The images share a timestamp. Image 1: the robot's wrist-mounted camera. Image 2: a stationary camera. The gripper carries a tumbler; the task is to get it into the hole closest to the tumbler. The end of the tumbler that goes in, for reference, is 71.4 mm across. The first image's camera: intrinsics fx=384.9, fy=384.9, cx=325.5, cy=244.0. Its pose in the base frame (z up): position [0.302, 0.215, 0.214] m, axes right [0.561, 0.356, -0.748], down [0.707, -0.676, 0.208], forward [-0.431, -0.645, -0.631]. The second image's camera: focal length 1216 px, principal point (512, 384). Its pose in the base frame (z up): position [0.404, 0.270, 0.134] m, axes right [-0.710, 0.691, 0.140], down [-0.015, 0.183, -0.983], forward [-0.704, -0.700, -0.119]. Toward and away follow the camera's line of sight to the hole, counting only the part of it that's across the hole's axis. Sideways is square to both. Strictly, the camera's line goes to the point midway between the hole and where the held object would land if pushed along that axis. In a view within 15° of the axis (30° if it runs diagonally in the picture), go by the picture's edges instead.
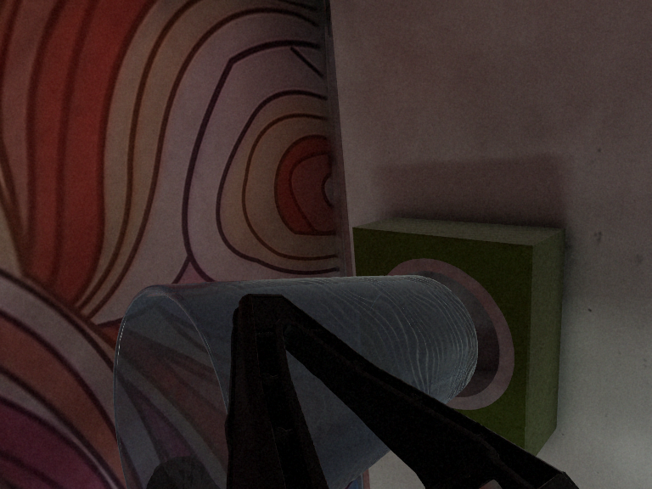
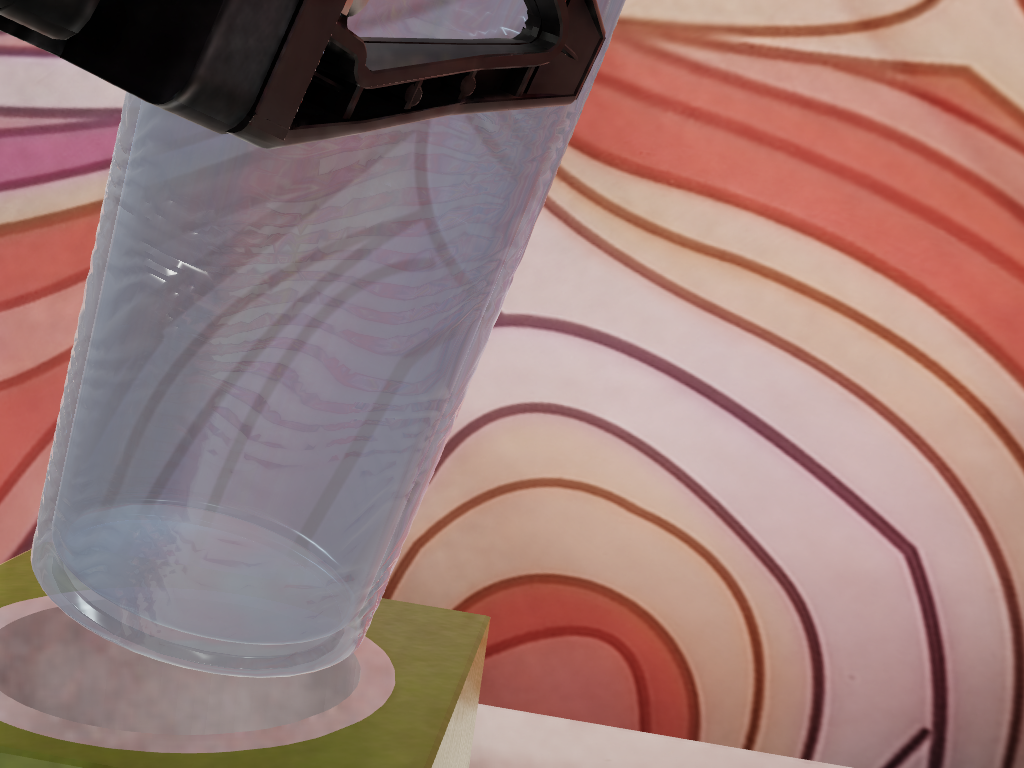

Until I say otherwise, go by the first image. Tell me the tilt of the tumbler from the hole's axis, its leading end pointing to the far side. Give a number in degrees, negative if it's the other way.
11

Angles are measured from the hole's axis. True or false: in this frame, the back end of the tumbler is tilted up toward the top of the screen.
True

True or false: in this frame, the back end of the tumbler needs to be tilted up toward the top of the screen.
False

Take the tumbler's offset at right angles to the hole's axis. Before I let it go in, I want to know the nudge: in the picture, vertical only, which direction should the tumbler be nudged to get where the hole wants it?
Down

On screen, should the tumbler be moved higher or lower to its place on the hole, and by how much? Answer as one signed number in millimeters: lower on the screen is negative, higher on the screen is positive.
-3.5 mm

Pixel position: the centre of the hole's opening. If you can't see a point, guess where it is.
(434, 333)

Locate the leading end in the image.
(417, 336)

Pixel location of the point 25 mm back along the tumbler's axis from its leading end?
(391, 346)

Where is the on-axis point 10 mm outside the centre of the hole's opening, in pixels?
(424, 340)

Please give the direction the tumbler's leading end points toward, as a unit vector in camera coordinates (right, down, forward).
[0.69, -0.02, 0.72]

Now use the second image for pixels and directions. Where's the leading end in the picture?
(204, 590)

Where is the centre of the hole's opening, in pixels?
(178, 656)

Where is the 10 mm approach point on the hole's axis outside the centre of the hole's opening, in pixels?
(183, 608)

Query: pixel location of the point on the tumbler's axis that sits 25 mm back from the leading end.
(238, 478)

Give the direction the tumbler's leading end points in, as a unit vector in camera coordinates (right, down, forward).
[-0.32, 0.92, 0.21]

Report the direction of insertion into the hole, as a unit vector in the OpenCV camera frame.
[-0.14, 0.98, 0.12]

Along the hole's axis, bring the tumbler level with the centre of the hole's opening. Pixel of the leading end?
(196, 656)

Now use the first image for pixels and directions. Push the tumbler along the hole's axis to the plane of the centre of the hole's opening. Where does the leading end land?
(432, 327)
